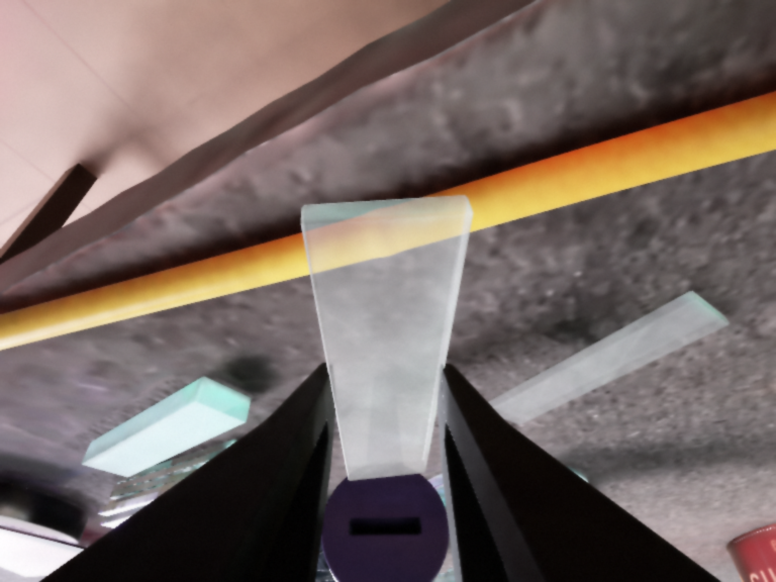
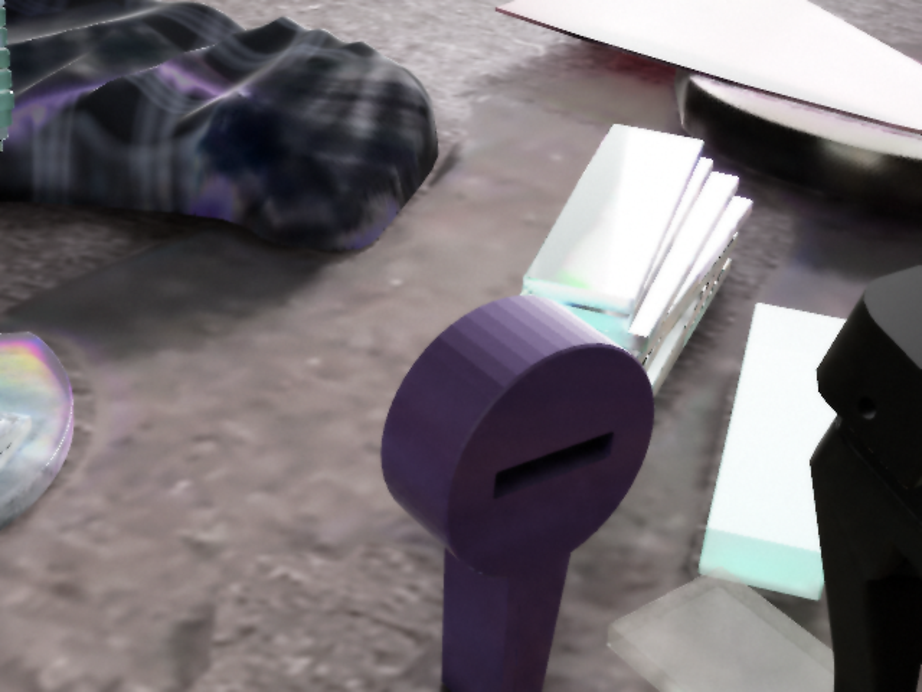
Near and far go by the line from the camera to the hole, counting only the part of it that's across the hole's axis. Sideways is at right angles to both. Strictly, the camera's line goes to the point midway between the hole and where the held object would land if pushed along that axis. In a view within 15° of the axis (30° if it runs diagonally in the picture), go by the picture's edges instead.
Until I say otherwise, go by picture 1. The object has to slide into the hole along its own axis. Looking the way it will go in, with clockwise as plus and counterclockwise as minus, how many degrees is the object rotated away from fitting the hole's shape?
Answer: -5°

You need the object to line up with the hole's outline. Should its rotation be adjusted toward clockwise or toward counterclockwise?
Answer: It should be adjusted toward clockwise.

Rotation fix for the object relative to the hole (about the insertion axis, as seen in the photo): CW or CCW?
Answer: CW

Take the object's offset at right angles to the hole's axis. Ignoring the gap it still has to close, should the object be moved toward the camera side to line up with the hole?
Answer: Yes

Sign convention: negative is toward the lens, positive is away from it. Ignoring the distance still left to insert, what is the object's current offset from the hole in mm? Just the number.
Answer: 9.8

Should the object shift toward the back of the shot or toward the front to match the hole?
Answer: Toward the front
